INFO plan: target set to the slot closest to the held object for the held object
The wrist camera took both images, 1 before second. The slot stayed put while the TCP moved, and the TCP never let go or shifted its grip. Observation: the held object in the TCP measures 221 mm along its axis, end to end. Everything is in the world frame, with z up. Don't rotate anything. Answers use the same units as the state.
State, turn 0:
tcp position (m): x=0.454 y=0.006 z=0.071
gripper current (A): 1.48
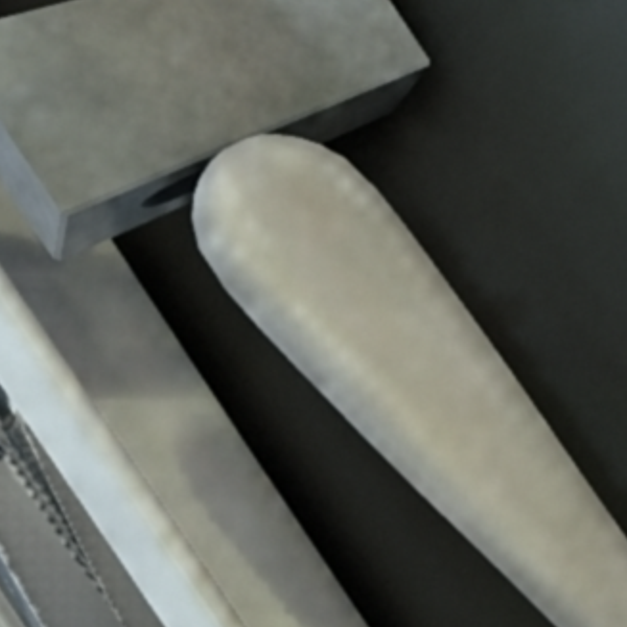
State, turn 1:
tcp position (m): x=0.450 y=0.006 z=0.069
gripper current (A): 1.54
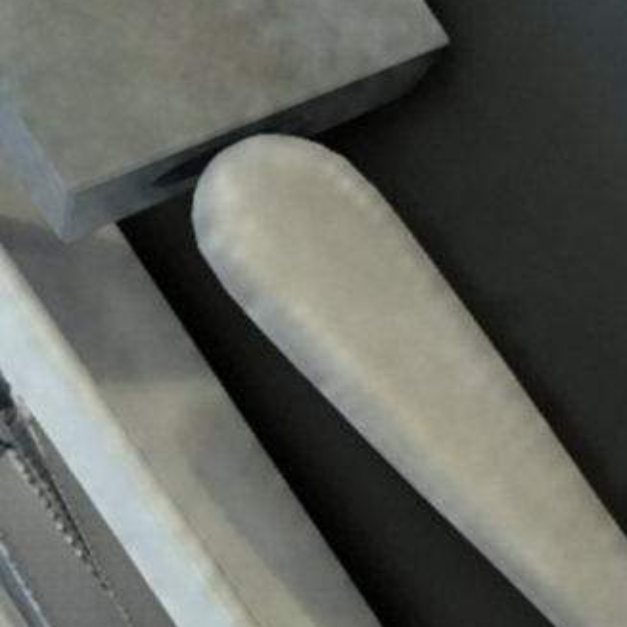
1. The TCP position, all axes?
x=0.450 y=0.006 z=0.069
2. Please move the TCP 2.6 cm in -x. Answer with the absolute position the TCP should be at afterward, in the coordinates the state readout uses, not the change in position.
x=0.424 y=0.006 z=0.069
